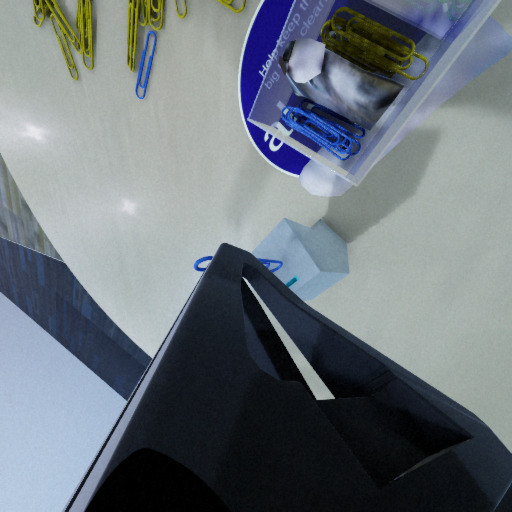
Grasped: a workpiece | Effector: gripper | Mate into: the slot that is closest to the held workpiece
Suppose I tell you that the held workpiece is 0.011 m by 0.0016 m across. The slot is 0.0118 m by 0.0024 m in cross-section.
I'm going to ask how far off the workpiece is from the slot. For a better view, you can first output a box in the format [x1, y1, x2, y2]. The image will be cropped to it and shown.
[220, 220, 320, 320]
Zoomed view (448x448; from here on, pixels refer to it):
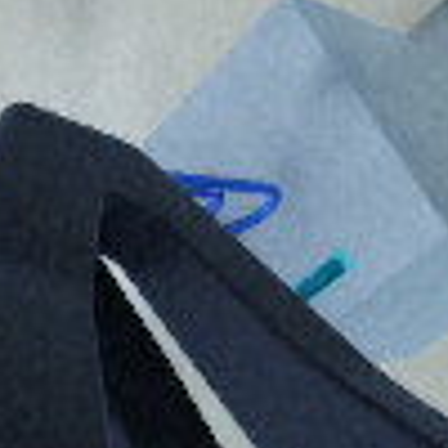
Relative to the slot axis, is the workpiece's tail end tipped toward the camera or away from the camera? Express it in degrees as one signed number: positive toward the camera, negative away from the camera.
0
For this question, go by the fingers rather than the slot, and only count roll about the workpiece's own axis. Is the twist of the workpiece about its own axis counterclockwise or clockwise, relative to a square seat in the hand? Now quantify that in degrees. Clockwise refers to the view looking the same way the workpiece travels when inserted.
12° clockwise
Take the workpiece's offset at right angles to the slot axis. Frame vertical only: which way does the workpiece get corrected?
Toward the bottom
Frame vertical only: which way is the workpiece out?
Toward the top
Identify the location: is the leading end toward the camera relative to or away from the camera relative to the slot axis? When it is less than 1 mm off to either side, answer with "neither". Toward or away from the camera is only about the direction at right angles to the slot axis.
Away
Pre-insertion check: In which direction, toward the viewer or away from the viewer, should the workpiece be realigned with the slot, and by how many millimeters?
Toward the viewer, 4.3 mm
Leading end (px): [266, 212]
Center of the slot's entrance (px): [307, 290]
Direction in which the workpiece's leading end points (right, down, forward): [0.68, 0.08, 0.73]
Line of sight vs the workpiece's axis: 37°
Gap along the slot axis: 2.6 mm
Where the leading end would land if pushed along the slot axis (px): [278, 213]
